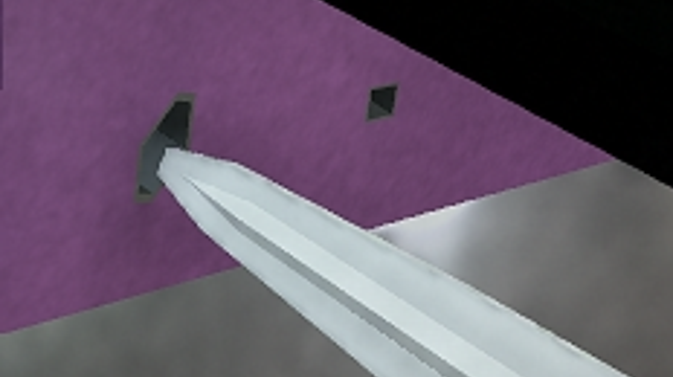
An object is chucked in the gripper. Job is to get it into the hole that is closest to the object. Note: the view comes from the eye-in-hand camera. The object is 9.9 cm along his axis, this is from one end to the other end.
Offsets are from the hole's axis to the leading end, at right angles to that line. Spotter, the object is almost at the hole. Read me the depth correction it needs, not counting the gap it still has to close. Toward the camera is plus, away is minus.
-5.0 mm

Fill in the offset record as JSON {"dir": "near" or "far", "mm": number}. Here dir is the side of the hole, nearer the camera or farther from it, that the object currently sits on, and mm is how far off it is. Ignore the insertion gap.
{"dir": "near", "mm": 5.0}

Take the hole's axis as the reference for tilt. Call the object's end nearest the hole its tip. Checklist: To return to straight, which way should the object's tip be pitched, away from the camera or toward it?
The tip should be pitched 4° away from the camera.
